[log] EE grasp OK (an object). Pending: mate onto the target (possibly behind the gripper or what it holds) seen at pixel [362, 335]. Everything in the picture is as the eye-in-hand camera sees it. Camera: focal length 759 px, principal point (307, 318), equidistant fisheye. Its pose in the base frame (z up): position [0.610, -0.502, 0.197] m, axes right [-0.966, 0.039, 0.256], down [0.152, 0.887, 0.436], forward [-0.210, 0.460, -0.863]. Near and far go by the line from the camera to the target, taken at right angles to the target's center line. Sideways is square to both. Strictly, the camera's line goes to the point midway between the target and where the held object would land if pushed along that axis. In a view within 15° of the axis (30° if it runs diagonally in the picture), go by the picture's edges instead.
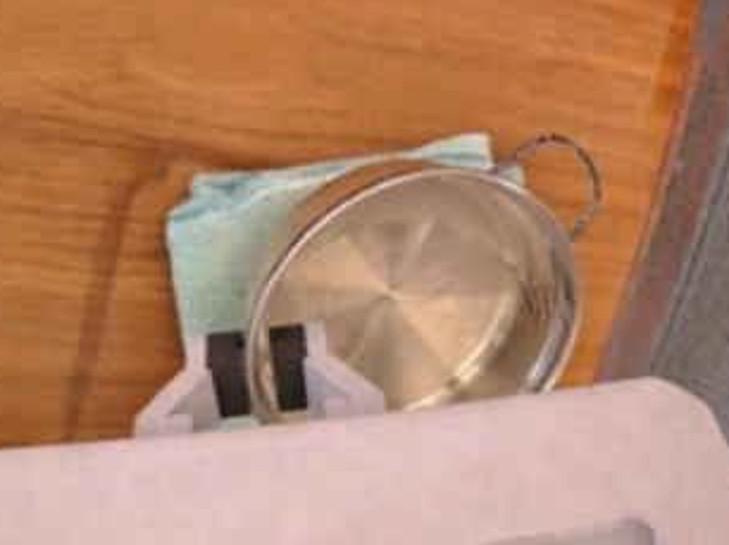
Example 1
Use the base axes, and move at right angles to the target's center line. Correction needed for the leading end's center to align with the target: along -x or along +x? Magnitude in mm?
6.5 mm +x
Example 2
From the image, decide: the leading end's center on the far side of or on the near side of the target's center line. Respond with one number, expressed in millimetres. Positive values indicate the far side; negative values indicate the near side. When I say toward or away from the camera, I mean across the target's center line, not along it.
-9.0
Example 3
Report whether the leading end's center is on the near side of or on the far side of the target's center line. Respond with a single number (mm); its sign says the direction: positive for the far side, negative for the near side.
-9.0
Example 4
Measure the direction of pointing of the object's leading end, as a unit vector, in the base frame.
[0.00, -0.02, -1.00]
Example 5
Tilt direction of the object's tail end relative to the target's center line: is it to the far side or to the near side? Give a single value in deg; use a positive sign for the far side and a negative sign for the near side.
+1
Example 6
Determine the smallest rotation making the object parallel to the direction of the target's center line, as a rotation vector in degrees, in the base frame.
[1, 0, 0]
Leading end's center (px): (388, 296)
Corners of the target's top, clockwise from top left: (168, 194), (527, 155), (501, 437), (208, 498)
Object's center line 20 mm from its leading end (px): (412, 327)
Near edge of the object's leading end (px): (310, 193)
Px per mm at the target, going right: 3.2
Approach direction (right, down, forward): [-0.26, -0.44, 0.86]
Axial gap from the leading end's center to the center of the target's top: 5.4 mm
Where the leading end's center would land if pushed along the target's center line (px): (382, 289)
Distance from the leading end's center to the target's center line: 16.3 mm
